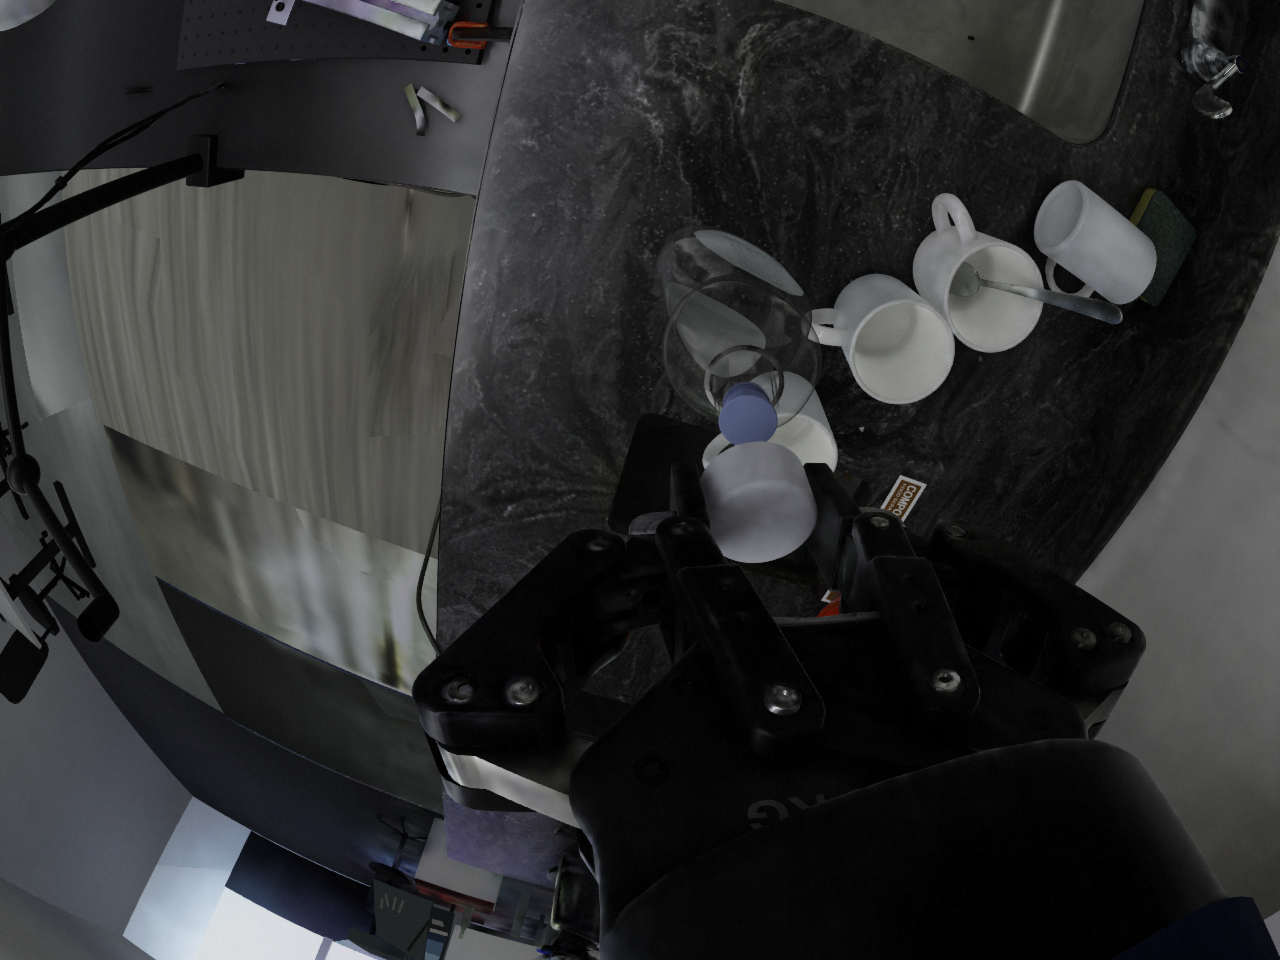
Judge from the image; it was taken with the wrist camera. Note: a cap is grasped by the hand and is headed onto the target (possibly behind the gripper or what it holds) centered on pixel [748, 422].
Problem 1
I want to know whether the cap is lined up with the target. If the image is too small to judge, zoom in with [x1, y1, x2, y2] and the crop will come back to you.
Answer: [620, 360, 850, 590]
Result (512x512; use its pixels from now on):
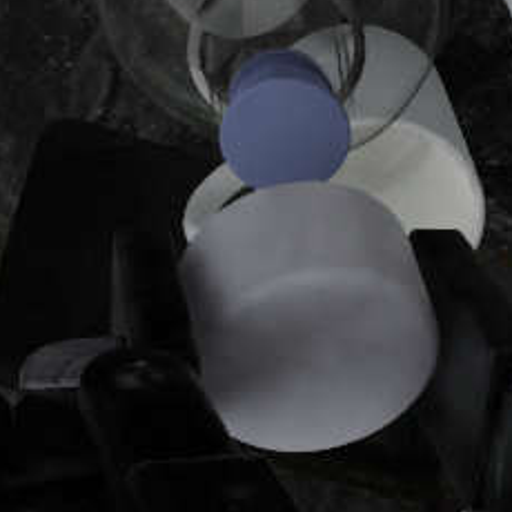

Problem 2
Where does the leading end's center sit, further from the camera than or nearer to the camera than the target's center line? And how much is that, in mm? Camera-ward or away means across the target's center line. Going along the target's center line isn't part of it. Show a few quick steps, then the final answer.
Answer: Leading end at x=294, y=277, target at x=285, y=139
Gap along the axis ≈ 35.5 mm
Pushed straight on, it lands at x=287, y=149
Its miss has a component of 10.5 px further from the camera
Scale that way ≈ 5.66 px/mm
Offset = 10.5 / 5.66 = 1.9 mm
Answer: 1.9 mm further

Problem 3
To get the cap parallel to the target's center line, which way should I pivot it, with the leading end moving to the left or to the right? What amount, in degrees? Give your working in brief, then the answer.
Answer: Leading end at x=294, y=277
10 mm back along its center line: x=308, y=328
If it were straight, that would be at x=297, y=322
The difference has a component of 10.7 px to the right
At about 7.87 px/mm, that's 10.7 / 7.87 = 1.4 mm
Its rear end leans asin(1.4 / 10) = 8° that way, so its leading end points to the left
Answer: 8° right

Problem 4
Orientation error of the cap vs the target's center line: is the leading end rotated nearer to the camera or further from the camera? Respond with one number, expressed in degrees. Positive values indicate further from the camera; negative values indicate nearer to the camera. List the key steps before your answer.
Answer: Leading end at x=294, y=277
10 mm back along its center line: x=308, y=328
If it were straight, that would be at x=297, y=322
The difference has a component of 7.8 px further from the camera
At about 6.38 px/mm, that's 7.8 / 6.38 = 1.2 mm
Its rear end leans asin(1.2 / 10) = 7° that way, so its leading end points nearer to the camera
Answer: -7

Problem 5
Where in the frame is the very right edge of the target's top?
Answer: x=352, y=135

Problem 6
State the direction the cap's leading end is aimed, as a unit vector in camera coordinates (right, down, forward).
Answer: [-0.02, -0.64, 0.77]
